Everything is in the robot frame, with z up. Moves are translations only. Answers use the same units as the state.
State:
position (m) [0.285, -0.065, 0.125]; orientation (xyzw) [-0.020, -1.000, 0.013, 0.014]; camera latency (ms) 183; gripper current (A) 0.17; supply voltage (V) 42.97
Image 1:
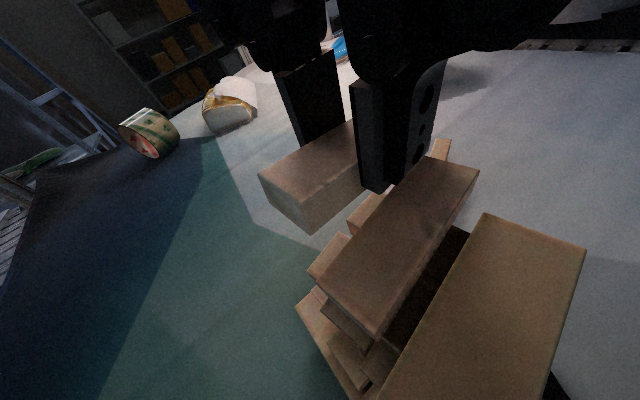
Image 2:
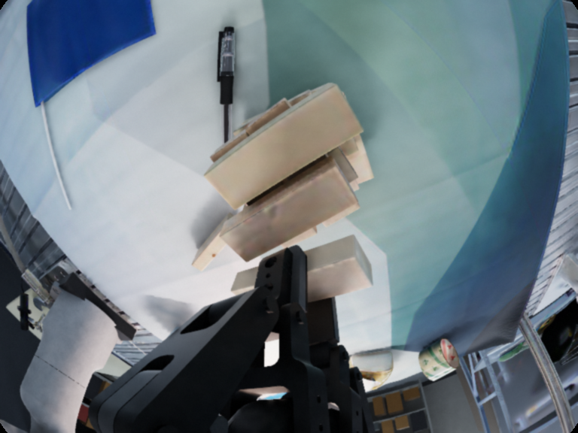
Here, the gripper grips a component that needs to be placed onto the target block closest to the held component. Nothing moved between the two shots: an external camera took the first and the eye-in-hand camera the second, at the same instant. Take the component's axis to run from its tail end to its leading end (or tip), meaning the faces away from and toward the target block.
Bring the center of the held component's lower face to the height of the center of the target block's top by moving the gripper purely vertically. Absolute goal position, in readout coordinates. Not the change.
[0.285, -0.065, 0.115]
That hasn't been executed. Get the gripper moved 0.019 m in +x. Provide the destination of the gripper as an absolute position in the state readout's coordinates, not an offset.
[0.304, -0.065, 0.125]
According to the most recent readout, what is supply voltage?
42.97 V
